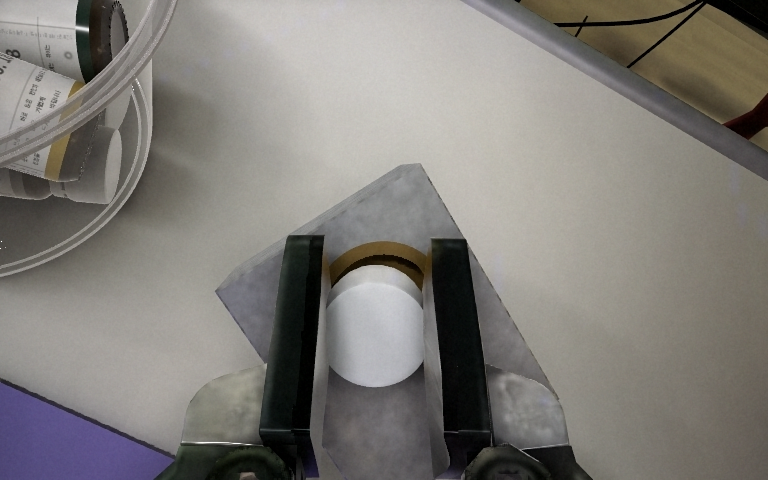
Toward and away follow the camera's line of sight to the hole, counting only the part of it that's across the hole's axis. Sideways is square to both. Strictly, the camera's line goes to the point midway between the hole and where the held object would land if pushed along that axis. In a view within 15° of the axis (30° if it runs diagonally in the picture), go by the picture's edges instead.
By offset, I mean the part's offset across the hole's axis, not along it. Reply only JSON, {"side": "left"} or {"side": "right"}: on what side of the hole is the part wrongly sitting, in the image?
{"side": "left"}
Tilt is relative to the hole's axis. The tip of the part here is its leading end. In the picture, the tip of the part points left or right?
right
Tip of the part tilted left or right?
Right
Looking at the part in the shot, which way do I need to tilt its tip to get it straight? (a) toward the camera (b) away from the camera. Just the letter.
b
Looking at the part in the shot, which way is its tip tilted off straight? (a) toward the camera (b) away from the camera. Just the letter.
a
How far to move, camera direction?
1.1 mm away from the camera.
